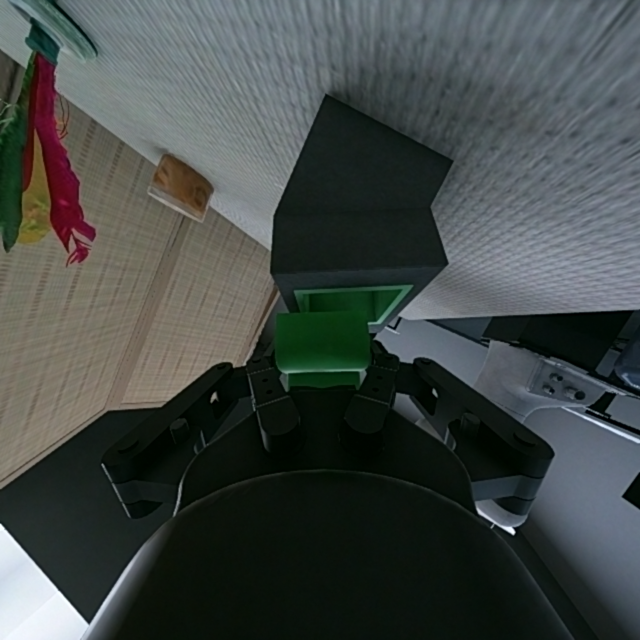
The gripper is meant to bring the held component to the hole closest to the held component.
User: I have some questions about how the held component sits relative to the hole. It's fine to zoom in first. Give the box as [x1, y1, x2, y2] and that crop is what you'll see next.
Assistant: [180, 190, 440, 450]
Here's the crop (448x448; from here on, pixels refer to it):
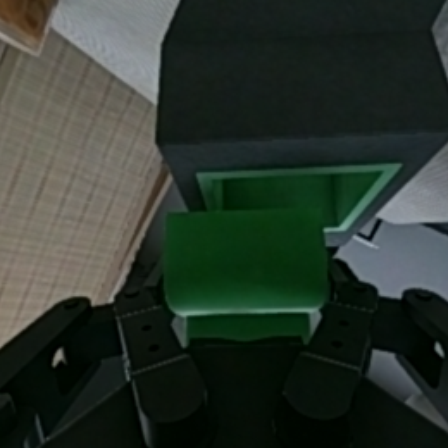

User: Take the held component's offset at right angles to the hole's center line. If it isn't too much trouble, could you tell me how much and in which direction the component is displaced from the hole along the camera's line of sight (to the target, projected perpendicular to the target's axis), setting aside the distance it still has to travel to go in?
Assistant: 10 mm away from the camera

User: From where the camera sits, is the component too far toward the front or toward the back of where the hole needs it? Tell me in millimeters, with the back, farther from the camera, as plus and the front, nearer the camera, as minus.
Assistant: +10 mm

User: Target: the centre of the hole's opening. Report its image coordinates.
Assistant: [287, 208]

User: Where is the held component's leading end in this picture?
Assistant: [244, 234]

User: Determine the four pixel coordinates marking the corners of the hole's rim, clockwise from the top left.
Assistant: [209, 178], [384, 170], [339, 228], [223, 233]

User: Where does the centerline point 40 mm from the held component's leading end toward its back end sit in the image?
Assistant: [246, 319]

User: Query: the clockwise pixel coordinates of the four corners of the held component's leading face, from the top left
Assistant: [164, 212], [322, 207], [300, 250], [191, 253]

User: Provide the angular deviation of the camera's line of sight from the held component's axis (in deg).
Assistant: 71.5°

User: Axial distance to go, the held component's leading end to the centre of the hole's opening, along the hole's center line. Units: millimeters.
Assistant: 8 mm

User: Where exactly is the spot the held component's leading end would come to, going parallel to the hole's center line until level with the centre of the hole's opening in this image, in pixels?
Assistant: [243, 219]
